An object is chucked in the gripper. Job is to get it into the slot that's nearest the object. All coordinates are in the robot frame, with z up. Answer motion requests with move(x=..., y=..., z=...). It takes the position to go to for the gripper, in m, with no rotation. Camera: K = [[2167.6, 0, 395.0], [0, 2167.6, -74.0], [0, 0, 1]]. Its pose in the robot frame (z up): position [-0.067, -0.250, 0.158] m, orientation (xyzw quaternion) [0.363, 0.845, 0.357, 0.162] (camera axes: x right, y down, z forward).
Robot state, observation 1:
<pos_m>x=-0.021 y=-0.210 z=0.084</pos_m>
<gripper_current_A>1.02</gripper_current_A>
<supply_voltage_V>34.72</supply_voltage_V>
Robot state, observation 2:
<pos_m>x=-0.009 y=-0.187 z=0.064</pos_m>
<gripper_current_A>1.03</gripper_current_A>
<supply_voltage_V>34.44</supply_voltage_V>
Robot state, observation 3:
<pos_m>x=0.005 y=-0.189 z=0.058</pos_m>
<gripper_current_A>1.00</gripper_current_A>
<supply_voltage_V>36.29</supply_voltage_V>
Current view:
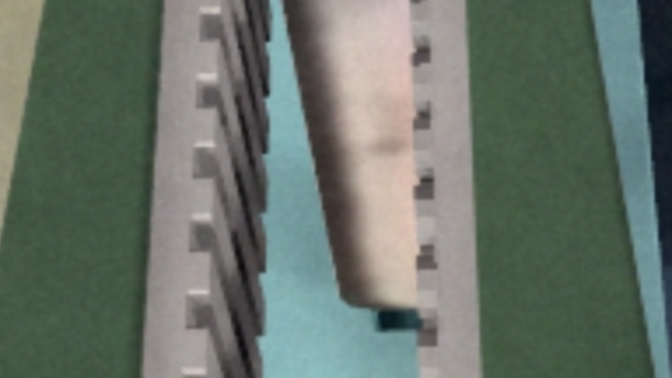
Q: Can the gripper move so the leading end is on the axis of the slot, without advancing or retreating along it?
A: move(x=0.003, y=-0.187, z=0.058)
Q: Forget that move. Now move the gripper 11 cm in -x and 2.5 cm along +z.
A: move(x=-0.105, y=-0.189, z=0.083)
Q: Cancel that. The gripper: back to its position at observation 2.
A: move(x=-0.009, y=-0.187, z=0.064)
